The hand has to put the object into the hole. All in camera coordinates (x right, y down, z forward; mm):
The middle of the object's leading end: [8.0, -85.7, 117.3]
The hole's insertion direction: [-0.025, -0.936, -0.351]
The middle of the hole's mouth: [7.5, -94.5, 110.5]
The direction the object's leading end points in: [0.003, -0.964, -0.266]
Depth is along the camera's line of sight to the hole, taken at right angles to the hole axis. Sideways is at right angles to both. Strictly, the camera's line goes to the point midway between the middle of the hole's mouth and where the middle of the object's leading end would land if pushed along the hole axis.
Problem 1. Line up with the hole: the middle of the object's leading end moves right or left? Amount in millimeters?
left, 0.1 mm
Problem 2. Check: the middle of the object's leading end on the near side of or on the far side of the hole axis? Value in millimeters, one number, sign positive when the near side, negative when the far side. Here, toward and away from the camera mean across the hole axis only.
-3.3
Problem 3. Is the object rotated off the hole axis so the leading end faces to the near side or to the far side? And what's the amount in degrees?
far side, 5 degrees
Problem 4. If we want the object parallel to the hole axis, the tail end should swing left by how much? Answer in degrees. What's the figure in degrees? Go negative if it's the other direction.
-1
